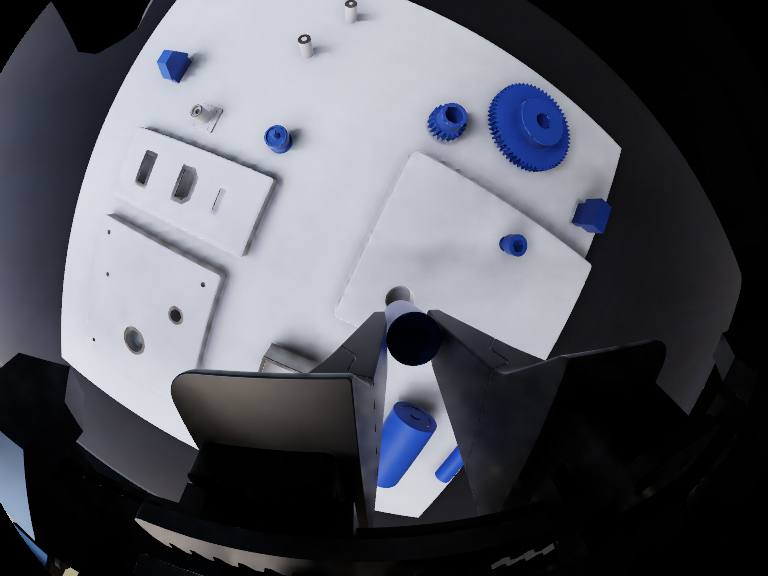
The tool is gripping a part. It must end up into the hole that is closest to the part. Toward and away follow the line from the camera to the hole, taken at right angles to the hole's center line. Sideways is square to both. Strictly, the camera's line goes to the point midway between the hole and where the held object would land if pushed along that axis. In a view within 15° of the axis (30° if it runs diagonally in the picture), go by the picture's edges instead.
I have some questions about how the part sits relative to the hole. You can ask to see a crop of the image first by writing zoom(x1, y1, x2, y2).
zoom(280, 240, 470, 430)
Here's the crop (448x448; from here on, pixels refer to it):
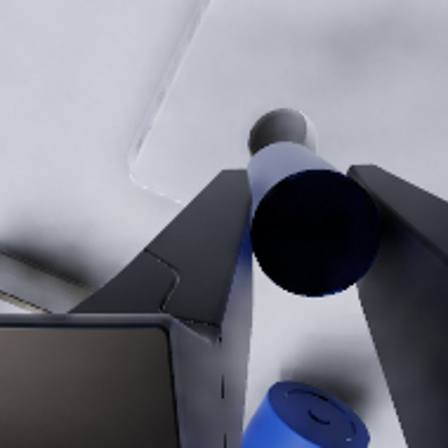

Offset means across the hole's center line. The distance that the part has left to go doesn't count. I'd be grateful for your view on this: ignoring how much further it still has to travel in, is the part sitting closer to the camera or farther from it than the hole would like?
closer

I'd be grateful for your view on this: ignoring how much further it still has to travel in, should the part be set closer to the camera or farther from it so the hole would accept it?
farther

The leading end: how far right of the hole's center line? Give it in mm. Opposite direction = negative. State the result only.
-4

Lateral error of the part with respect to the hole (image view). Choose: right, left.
Left

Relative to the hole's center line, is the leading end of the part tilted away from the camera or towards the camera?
Away

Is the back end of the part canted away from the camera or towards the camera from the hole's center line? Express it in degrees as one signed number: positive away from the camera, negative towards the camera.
-11

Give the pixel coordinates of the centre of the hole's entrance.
(283, 143)

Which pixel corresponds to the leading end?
(284, 184)

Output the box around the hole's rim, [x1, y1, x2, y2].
[248, 109, 317, 176]

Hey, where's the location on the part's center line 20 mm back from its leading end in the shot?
(294, 199)

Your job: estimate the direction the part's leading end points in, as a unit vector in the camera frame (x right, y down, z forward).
[-0.02, -0.03, 1.00]

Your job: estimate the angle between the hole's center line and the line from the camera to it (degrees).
17

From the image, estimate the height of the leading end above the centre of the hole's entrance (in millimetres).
39

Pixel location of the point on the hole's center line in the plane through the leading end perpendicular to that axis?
(314, 192)

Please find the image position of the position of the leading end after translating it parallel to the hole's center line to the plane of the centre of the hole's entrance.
(260, 136)
